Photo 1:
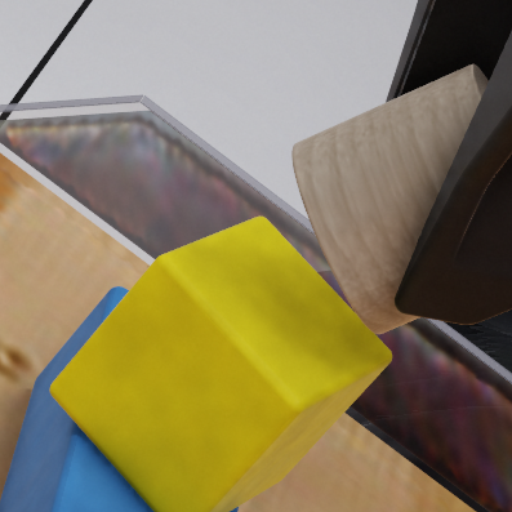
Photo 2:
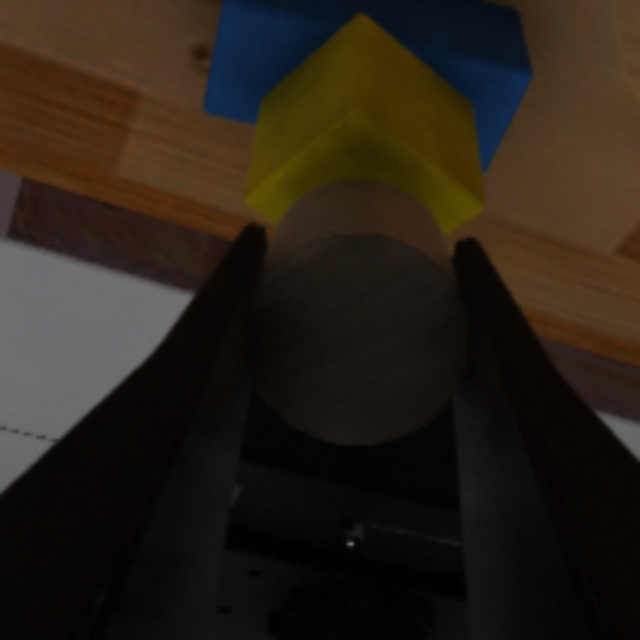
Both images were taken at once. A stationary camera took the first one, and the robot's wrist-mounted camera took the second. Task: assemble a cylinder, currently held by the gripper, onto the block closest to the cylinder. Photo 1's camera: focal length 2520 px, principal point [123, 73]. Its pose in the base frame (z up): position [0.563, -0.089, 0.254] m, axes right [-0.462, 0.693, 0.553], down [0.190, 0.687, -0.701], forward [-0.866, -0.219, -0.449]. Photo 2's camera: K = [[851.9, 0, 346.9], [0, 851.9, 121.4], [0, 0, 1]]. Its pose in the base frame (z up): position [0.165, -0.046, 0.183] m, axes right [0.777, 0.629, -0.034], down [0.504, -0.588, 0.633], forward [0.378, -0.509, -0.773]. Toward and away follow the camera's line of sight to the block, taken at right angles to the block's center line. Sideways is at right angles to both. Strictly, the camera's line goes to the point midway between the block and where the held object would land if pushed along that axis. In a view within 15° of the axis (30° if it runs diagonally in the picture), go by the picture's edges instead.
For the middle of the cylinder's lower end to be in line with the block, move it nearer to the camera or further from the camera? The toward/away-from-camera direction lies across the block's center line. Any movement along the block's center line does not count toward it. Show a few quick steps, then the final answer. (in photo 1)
Photo 1: leading end at [336, 238], block at [282, 304]
Photo 2: leading end at [358, 266], block at [363, 207]
Let g be the gap along the axis, d the offset away from photo 1's camera, and s the offset to the right in photo 1
s ≈ -0.4 mm
In photo 1 it looks 12.6 mm out along the axis: 0.88 g + 0.48 d = 12.6
In photo 2 it looks -0.7 mm across the axis (right is positive): -0.85 d + 0.52 s = -0.7
Solving: g = 14.0 mm, d = 0.6 mm
=> Nearer
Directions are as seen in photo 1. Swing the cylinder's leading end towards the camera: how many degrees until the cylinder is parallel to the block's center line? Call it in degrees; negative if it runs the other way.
-16
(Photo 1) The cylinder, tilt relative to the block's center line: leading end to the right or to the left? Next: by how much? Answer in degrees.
Left, 25 deg
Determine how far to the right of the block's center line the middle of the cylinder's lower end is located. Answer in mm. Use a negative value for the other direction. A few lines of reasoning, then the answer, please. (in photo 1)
Leading end at [336, 238], block at [282, 304]
Gap along the axis ≈ 14.0 mm
Pushed straight on, it lands at [281, 301]
Its miss has a component of 2.6 px to the left
Scale that way ≈ 6.74 px/mm
Offset = 2.6 / 6.74 = 0.4 mm
=> -0.4
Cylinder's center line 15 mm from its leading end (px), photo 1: [429, 198]
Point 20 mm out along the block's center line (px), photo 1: [361, 214]
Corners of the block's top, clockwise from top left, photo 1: [157, 252], [263, 210], [399, 355], [302, 409]
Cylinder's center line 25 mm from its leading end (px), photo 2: [356, 329]
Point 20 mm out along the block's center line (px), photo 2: [361, 295]
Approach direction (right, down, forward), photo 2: [0.03, -0.63, 0.77]
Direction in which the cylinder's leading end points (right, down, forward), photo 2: [0.02, -0.18, 0.98]
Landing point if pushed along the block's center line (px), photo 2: [359, 207]
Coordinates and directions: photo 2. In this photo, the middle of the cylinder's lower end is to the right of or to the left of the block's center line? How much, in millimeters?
Left, 0.7 mm
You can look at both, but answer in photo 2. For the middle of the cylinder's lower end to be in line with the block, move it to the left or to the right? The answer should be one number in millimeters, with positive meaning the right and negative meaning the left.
0.7
